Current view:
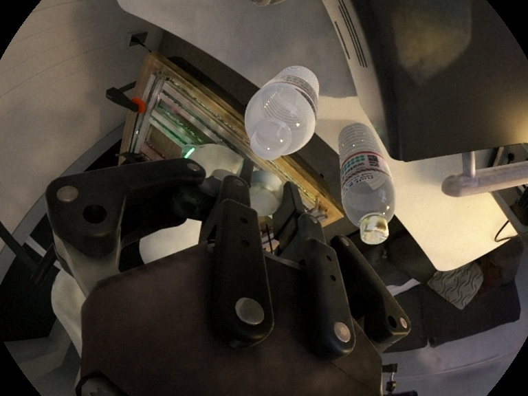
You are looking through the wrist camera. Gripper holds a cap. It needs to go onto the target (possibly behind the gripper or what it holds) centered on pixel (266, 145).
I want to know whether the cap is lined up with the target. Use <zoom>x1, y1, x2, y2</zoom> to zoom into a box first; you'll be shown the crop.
<zoom>180, 90, 320, 230</zoom>
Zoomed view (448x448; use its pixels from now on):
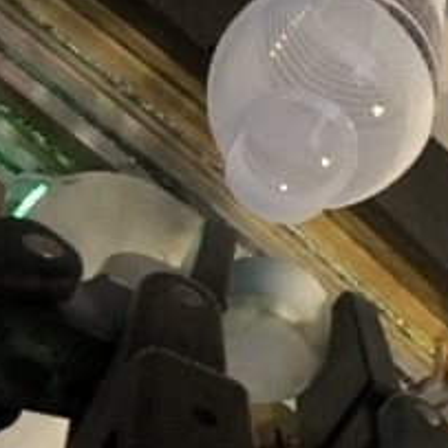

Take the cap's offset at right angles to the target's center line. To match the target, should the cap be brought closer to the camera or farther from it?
Closer

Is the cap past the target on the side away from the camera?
Yes

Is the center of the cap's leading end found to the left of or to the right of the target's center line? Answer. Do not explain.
right

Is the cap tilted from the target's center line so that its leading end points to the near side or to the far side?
far side

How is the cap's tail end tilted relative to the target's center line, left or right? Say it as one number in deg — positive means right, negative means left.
4
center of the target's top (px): [278, 177]
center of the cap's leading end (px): [264, 311]
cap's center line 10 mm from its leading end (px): [256, 344]
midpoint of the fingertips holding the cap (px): [269, 298]
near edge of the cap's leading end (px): [287, 261]
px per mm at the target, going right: 4.7
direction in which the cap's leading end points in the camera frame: [0.15, -0.66, 0.74]
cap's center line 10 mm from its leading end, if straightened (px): [251, 345]
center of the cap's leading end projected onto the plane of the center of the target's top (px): [290, 245]
